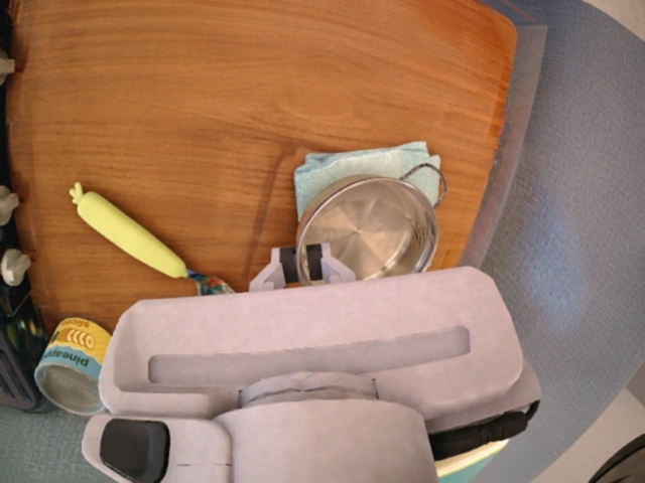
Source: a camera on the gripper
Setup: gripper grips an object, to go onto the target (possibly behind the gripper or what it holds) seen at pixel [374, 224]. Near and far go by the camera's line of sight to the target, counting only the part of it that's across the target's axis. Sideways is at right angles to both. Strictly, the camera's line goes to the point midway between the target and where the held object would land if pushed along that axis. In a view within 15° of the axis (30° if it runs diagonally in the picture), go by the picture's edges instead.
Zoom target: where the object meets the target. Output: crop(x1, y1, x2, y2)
crop(230, 70, 610, 450)
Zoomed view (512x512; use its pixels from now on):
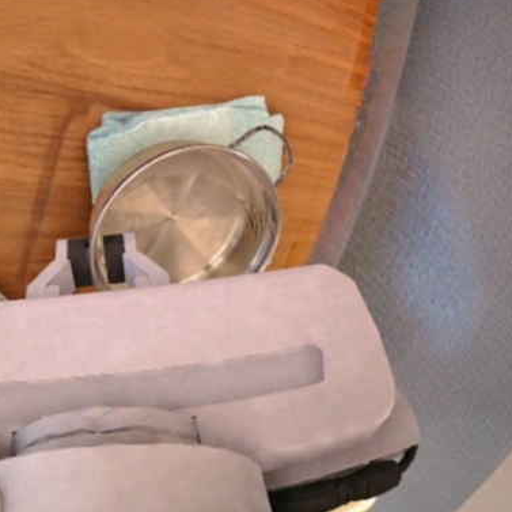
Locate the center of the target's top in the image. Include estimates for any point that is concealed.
[195, 208]
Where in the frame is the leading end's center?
[170, 218]
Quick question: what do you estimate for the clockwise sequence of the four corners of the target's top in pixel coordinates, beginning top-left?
[90, 122], [285, 108], [268, 271], [103, 305]
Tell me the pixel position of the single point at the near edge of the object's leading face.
[119, 165]
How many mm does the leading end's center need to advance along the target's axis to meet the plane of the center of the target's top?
5.4 mm
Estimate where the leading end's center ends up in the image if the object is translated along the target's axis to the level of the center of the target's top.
[167, 214]
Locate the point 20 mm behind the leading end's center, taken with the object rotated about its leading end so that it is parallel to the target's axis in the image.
[184, 235]
